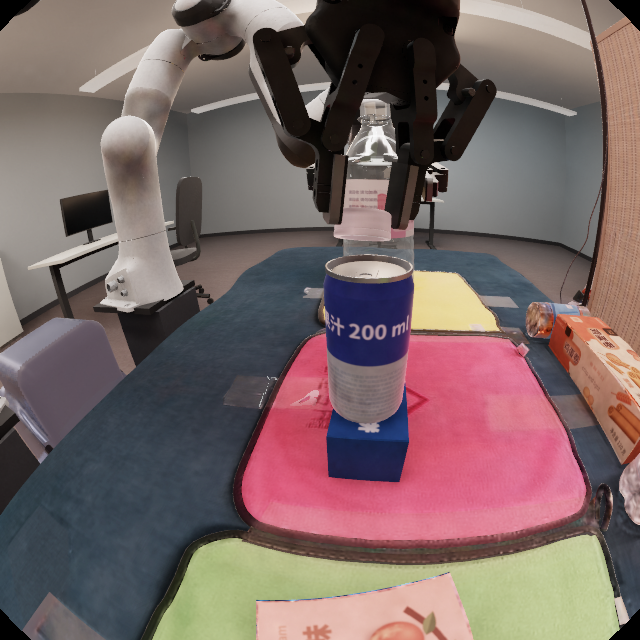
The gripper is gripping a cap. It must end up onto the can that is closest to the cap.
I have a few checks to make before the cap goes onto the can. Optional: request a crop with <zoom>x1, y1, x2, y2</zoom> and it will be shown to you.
<zoom>300, 170, 440, 310</zoom>
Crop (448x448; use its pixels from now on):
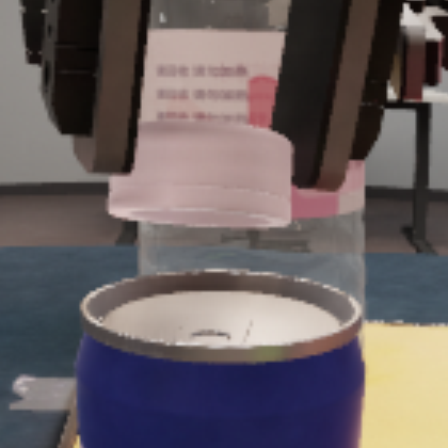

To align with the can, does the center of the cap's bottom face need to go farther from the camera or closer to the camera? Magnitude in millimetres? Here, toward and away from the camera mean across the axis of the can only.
closer, 1.0 mm

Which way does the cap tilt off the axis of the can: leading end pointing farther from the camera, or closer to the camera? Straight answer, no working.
closer

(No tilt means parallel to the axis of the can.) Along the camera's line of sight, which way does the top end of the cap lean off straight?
Away from the camera
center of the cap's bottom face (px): (199,218)
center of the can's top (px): (221,316)
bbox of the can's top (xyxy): [103, 286, 339, 353]
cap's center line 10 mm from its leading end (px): (201,163)
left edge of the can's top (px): (102,315)
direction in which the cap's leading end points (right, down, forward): [-0.05, 0.98, 0.18]

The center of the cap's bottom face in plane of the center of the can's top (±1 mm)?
no
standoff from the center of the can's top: 17.9 mm
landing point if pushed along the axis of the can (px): (199,314)
